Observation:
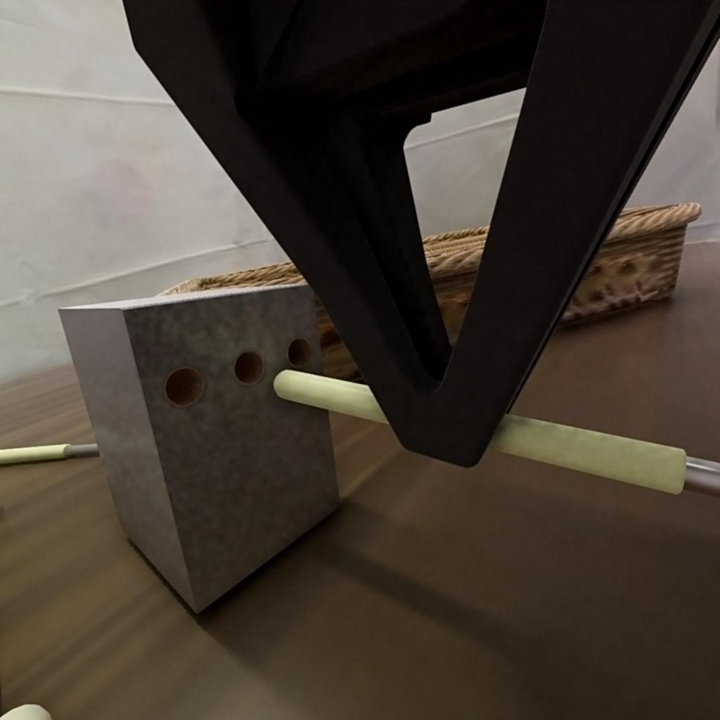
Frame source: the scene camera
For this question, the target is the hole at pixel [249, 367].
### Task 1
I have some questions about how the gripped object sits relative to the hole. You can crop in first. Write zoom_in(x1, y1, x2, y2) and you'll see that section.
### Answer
zoom_in(230, 270, 420, 460)
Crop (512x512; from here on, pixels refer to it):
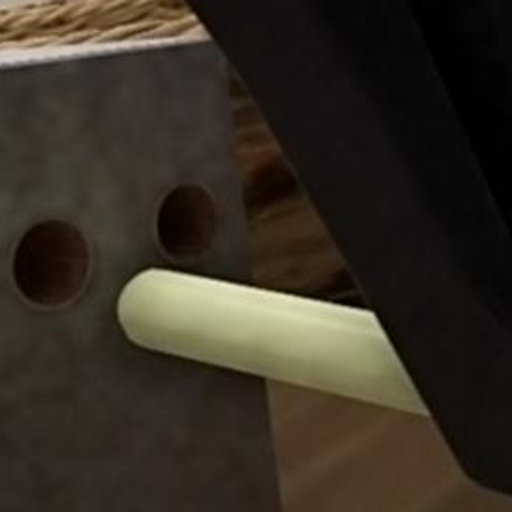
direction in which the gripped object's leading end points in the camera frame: [-0.81, -0.12, 0.57]
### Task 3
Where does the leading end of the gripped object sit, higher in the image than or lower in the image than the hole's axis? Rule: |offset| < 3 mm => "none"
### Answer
none
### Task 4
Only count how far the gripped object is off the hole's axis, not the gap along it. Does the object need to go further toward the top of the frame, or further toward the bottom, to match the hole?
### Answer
Further toward the top
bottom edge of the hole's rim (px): [42, 306]
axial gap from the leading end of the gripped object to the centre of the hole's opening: 2.9 mm
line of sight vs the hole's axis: 33°
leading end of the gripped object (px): [136, 304]
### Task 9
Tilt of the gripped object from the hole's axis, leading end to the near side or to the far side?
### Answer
near side
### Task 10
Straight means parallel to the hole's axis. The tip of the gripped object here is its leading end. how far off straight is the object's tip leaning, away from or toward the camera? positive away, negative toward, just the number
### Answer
-6°
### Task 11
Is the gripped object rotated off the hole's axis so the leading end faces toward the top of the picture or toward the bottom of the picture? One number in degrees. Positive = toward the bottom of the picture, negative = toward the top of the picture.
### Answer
-1
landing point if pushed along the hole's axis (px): [118, 300]
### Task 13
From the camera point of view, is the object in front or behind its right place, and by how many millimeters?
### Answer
Behind, 8.1 mm
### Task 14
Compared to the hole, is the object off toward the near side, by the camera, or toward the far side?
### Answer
Toward the far side, 8.1 mm.
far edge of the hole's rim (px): [88, 270]
